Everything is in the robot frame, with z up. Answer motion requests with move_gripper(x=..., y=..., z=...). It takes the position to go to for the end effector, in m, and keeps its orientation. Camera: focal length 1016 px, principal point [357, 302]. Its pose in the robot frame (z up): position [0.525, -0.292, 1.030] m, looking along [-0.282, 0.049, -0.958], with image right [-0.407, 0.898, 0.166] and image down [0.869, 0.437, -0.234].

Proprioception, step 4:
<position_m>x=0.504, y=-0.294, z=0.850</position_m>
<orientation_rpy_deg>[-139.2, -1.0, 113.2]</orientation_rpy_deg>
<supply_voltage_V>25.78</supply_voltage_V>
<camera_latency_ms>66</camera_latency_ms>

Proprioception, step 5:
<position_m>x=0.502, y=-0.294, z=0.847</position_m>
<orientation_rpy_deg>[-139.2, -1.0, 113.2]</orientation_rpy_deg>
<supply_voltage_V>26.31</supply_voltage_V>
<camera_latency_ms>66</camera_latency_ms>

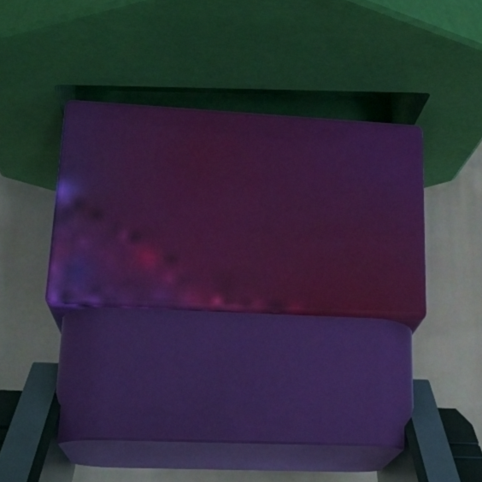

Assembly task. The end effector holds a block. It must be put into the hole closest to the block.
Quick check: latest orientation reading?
[-139.2, -1.0, 113.2]
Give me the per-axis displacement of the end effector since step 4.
x=-0.002, y=0.000, z=-0.003
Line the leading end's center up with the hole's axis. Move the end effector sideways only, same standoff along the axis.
move_gripper(x=0.502, y=-0.294, z=0.847)
